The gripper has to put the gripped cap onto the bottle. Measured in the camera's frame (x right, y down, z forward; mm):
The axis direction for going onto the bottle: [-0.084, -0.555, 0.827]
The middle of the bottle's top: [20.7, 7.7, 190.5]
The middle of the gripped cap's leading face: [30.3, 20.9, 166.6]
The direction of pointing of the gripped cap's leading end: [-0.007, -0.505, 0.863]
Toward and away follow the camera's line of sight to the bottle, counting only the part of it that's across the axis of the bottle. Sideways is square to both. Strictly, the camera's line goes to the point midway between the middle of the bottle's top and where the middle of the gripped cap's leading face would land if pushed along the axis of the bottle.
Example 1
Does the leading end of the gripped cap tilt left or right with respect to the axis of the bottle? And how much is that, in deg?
3.0° right
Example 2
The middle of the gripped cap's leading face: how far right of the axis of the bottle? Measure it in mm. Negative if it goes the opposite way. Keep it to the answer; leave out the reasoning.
7.7
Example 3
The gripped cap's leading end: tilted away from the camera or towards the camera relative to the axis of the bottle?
away
